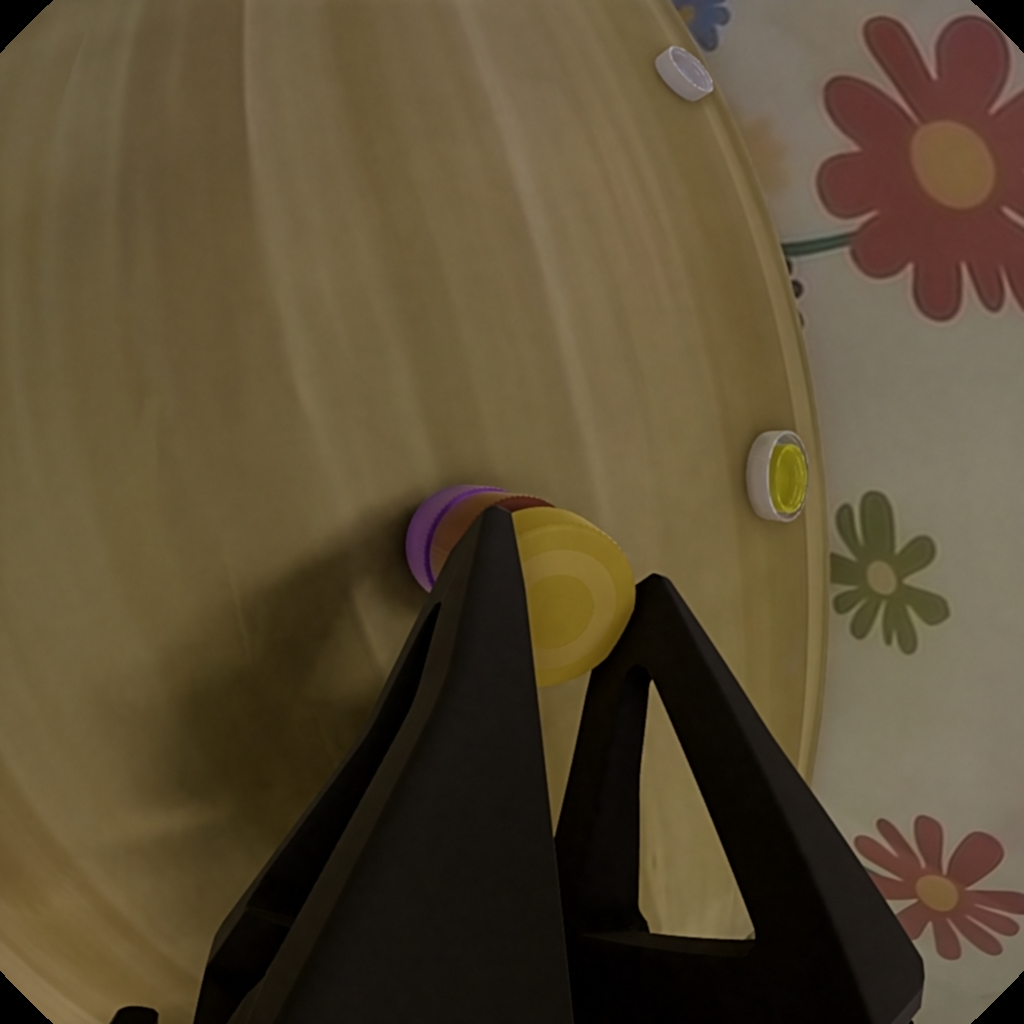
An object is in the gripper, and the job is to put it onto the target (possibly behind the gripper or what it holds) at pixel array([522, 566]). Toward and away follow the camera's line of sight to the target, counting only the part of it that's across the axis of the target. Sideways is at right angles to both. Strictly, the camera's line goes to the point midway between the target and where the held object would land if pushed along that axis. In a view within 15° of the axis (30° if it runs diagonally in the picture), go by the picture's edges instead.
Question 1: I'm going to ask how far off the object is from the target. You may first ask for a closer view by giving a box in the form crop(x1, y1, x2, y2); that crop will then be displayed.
crop(380, 440, 690, 750)
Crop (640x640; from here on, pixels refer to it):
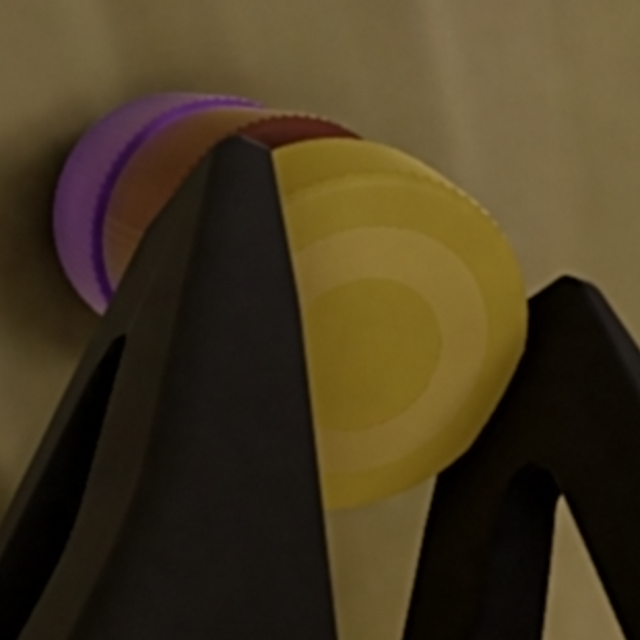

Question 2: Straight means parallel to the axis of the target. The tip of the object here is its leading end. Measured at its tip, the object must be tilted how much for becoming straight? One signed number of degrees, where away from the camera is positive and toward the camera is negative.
-8°

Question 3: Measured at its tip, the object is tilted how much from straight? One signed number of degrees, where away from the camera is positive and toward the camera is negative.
+8°

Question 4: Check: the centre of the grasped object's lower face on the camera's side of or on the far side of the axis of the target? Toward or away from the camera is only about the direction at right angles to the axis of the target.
Camera's side

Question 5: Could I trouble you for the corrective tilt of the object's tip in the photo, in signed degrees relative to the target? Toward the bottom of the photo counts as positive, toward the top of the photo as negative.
+14°

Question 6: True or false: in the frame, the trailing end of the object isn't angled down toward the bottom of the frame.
False
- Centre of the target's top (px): (294, 260)
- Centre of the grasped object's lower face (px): (323, 305)
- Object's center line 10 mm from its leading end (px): (361, 355)
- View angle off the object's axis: 29°
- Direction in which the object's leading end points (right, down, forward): [-0.24, -0.24, 0.94]
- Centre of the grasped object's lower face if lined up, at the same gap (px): (369, 288)
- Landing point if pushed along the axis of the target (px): (252, 274)
